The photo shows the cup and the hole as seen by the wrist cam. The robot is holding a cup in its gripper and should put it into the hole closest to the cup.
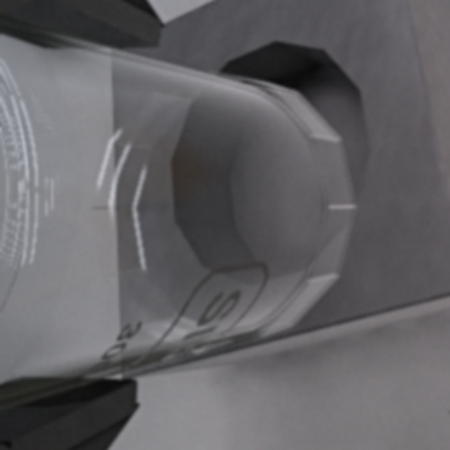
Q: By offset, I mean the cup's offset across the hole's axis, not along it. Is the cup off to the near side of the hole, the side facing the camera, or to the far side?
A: near
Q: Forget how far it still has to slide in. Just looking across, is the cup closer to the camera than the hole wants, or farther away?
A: closer
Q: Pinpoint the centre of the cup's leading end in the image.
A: [238, 207]
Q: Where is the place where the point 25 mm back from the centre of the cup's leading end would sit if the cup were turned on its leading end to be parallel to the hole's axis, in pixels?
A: [173, 196]
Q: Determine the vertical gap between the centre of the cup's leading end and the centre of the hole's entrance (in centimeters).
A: 0.8
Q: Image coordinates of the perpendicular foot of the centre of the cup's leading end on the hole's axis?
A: [245, 152]
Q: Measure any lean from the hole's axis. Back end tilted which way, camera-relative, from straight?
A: Toward the camera.
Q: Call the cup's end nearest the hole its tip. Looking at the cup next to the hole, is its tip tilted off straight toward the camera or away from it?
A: Its tip is tilted off away from the camera.
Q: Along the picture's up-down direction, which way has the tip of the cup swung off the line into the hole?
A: Upward
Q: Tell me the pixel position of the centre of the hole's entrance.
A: [263, 157]
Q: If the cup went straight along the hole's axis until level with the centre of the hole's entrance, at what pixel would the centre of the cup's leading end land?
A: [257, 210]
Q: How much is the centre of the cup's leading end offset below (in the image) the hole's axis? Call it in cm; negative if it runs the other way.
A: 1.6
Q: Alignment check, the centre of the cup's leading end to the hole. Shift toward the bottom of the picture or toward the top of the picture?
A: up
